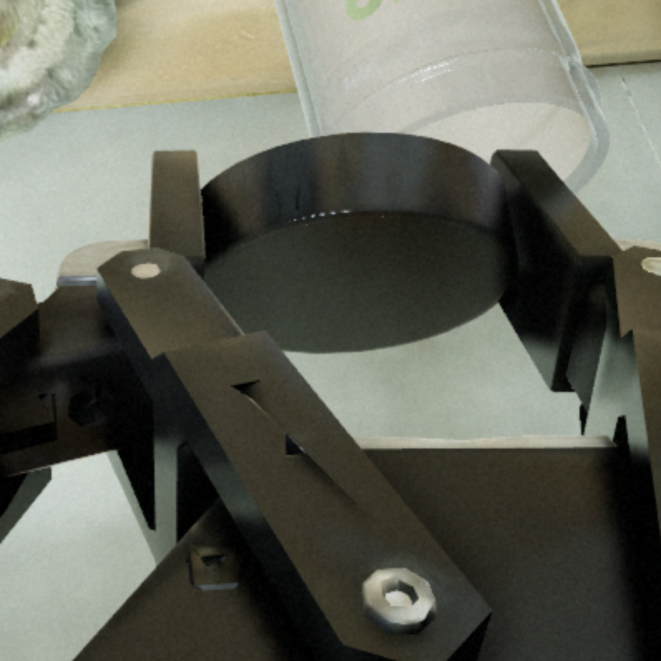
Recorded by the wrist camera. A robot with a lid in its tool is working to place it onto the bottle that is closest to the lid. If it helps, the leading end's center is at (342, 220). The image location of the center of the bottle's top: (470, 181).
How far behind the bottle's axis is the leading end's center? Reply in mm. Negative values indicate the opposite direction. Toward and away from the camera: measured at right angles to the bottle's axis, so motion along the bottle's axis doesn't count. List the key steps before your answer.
Leading end at (342, 220), bottle at (470, 181)
Gap along the axis ≈ 5.3 mm
Pushed straight on, it lands at (335, 193)
Its miss has a component of 27.9 px toward the viewer
Scale that way ≈ 3.06 px/mm
Offset = 27.9 / 3.06 = 9.1 mm
So: -9.1
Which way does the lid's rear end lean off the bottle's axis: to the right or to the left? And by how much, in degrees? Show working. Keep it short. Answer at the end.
Leading end at (342, 220)
10 mm back along its center line: (349, 277)
If it were straight, that would be at (357, 275)
The difference has a component of 8.2 px to the left
At about 6.52 px/mm, that's 8.2 / 6.52 = 1.3 mm
Its rear end leans asin(1.3 / 10) = 7° that way, so its leading end points to the right
So: 7 degrees left
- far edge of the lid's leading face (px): (370, 285)
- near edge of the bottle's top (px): (455, 105)
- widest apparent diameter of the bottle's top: 288 px
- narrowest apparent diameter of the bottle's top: 136 px
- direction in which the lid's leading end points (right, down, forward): [-0.03, -0.86, 0.51]
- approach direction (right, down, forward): [-0.15, -0.83, 0.53]
